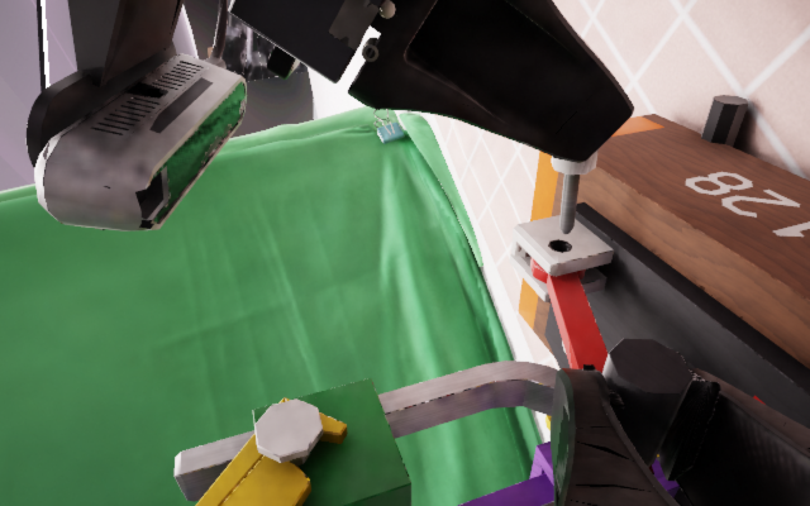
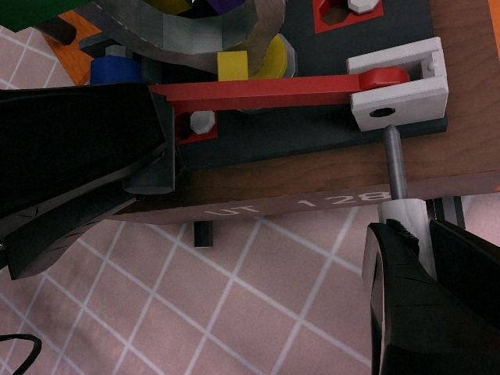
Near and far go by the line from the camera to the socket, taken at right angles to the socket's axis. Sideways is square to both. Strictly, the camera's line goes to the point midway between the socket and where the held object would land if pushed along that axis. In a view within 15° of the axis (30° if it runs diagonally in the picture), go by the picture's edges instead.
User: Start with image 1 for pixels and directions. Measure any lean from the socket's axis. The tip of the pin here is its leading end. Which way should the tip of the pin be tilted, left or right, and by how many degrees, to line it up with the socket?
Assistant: Left, 4 degrees
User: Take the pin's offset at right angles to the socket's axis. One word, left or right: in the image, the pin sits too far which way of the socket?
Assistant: right
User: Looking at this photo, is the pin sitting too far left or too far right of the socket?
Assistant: It's sitting too far right.
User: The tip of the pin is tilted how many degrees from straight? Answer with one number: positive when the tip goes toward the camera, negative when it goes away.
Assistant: -2°
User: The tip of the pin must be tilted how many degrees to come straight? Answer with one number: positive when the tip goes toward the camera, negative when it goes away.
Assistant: +2°
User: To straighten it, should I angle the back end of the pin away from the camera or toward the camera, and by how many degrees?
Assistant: Away from the camera, 2 degrees
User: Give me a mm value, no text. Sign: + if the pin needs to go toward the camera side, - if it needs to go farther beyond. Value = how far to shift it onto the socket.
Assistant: 3.2
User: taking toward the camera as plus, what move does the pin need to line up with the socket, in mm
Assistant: +3.2 mm
